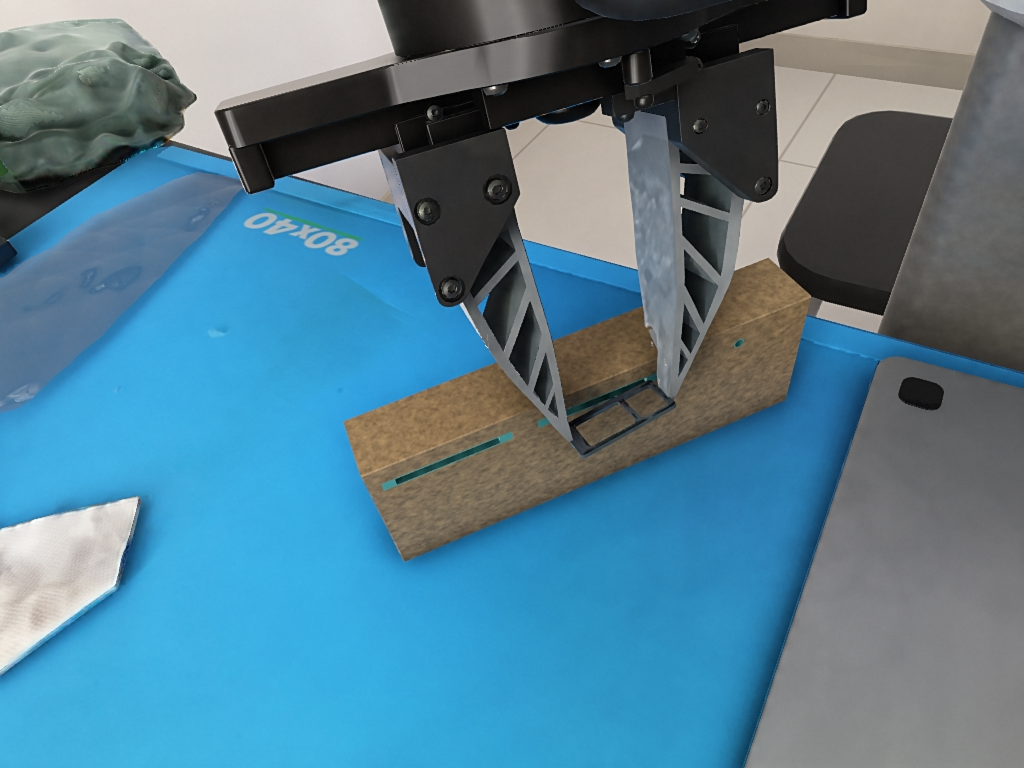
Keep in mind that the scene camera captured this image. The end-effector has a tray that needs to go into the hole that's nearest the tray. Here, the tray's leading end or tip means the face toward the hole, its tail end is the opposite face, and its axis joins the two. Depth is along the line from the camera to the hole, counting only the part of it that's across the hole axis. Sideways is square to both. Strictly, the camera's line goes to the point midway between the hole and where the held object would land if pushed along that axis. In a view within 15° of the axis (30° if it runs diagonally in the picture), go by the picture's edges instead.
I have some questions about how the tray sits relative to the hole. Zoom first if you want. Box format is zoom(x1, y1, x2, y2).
zoom(510, 260, 700, 450)
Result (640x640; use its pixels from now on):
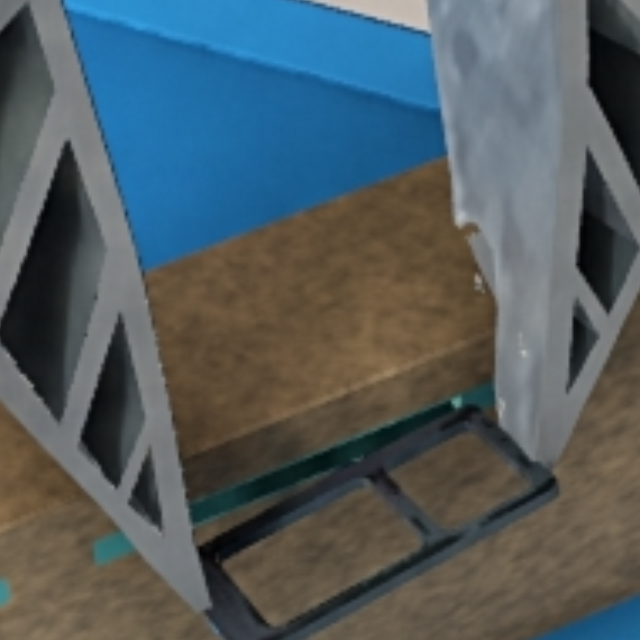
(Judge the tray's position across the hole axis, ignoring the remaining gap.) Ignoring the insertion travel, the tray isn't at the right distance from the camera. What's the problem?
It's too close to the camera.
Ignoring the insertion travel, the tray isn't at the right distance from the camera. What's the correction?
Move it farther from the camera.
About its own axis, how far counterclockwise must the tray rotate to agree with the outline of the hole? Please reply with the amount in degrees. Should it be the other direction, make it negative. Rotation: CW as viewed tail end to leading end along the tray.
-8
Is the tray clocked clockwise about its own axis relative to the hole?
No
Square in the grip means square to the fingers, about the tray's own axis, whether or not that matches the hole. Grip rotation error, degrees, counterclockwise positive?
+9°
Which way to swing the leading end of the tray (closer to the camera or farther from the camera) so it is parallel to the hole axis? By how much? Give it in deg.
Closer, 9 deg
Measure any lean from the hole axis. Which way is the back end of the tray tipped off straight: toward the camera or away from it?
The back end is tipped toward the camera.
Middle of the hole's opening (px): (300, 471)
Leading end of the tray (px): (321, 486)
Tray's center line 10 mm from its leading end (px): (375, 552)
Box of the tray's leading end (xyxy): [166, 399, 474, 572]
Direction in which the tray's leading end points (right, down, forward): [-0.35, -0.54, 0.77]
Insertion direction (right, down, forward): [-0.37, -0.66, 0.65]
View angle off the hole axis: 54 deg
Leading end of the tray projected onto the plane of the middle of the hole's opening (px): (299, 452)
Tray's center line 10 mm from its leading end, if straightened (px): (376, 566)
